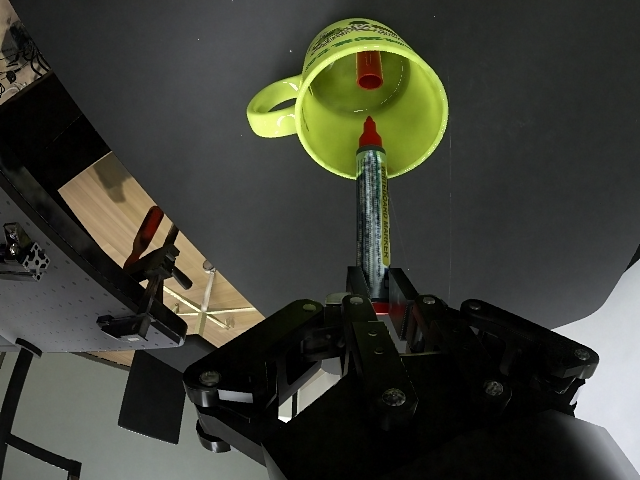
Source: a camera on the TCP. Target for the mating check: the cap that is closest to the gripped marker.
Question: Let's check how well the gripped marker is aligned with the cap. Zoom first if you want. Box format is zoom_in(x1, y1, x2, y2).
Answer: zoom_in(300, 40, 420, 160)
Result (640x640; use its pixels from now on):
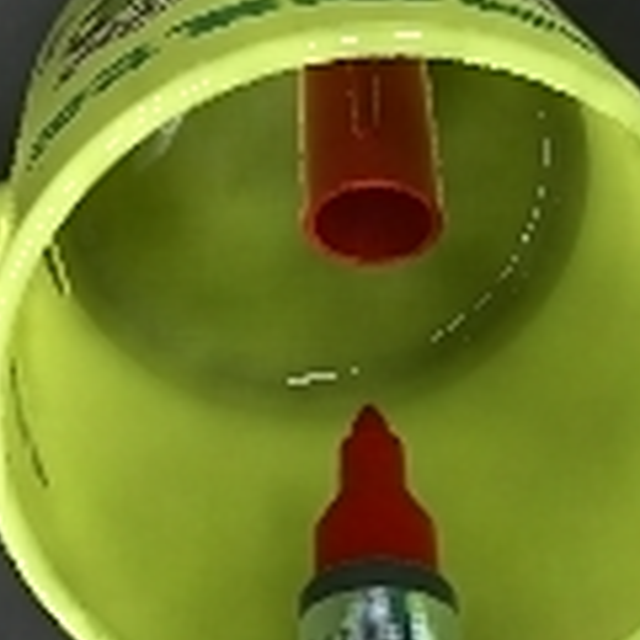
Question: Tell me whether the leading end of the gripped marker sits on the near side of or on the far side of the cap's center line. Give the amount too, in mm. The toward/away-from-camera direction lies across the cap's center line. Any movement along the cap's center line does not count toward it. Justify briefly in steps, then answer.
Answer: Leading end at (369, 405), cap at (373, 224)
Gap along the axis ≈ 30.0 mm
Pushed straight in, it lands at (359, 213)
Its miss has a component of 12.1 px to the near side
Scale that way ≈ 4.84 px/mm
Offset = 12.1 / 4.84 = 2.5 mm
=> near side, 2.5 mm
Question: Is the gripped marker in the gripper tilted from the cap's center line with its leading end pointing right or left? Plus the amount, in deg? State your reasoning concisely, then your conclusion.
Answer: Leading end at (369, 405)
20 mm back along its center line: (375, 547)
If it were straight, that would be at (374, 552)
The difference has a component of 1.2 px right
At about 8.86 px/mm, that's 1.2 / 8.86 = 0.1 mm
Its back end leans asin(0.1 / 20) = 0° that way
=> 0 deg
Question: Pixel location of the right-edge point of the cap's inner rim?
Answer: (433, 223)
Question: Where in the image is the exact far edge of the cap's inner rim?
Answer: (375, 260)
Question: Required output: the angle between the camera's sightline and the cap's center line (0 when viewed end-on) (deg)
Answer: 51 deg
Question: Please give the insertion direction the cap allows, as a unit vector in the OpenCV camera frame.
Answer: [0.03, -0.98, 0.19]
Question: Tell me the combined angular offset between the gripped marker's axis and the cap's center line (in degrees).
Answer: 3 deg
